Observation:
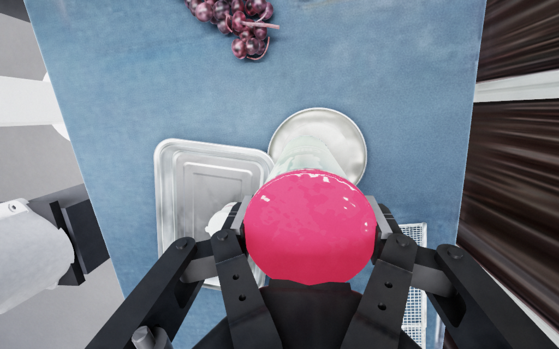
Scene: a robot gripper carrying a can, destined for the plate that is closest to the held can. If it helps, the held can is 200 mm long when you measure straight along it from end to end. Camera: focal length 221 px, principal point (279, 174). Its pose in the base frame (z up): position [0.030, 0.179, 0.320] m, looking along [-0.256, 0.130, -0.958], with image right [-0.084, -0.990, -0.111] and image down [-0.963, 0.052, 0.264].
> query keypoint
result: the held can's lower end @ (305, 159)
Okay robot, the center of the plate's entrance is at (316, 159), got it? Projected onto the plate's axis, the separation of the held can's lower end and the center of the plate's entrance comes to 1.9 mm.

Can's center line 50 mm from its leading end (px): (305, 168)
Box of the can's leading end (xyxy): [280, 134, 330, 183]
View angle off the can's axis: 11°
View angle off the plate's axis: 12°
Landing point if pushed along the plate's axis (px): (305, 159)
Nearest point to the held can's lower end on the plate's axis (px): (316, 159)
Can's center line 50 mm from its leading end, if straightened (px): (305, 168)

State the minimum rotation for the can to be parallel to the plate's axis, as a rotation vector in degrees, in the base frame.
[0, 0, 0]

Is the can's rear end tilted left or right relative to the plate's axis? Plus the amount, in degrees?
0°

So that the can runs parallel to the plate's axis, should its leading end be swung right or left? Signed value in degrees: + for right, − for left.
0

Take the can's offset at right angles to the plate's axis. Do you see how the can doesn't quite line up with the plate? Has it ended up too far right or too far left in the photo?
It's ended up too far left.

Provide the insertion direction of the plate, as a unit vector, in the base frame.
[0.00, 0.00, -1.00]

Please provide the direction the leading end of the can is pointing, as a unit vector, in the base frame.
[0.00, 0.00, -1.00]
